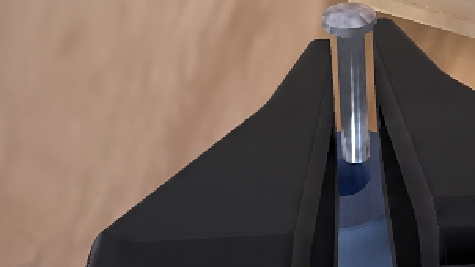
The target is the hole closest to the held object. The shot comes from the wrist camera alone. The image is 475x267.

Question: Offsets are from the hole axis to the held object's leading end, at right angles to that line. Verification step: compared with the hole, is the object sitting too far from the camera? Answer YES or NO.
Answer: NO
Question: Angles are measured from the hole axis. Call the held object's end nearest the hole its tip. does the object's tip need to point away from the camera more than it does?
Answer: yes
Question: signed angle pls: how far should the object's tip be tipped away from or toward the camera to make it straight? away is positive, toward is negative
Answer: +8°
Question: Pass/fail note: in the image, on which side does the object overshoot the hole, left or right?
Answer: Right
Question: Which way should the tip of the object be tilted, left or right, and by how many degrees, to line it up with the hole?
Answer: Right, 9 degrees
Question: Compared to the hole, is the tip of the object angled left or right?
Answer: Left.
